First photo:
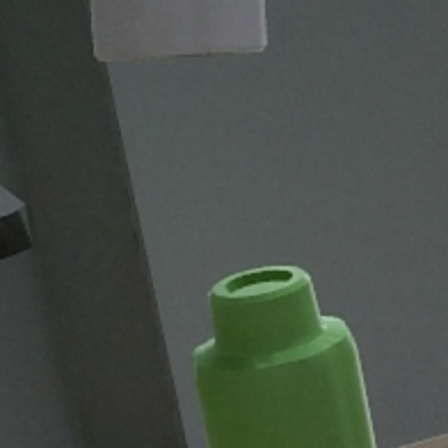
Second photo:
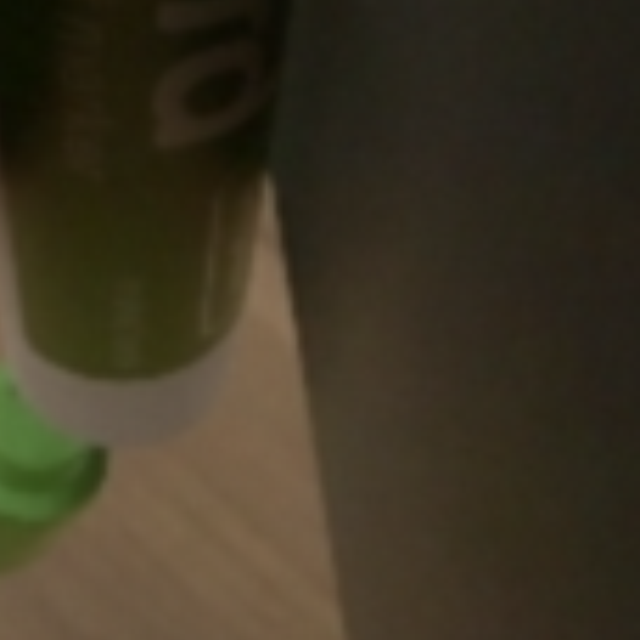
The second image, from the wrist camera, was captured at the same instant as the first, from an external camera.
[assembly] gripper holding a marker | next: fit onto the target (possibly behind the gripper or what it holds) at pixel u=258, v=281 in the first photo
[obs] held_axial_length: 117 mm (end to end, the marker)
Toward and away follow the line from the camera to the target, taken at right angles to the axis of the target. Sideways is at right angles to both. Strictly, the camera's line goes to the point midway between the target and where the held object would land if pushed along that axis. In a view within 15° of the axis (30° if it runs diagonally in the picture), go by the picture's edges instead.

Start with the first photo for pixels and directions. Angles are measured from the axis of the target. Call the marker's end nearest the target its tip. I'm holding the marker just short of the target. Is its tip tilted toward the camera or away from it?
Toward the camera.
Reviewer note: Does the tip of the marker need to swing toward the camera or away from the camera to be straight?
The tip needs to swing 14° away from the camera.
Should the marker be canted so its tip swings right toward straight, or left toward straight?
Right
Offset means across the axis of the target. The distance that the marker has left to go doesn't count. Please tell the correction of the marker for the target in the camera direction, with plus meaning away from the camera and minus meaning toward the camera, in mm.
-1.3 mm
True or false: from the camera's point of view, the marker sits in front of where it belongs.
False
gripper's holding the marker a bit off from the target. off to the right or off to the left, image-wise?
to the left
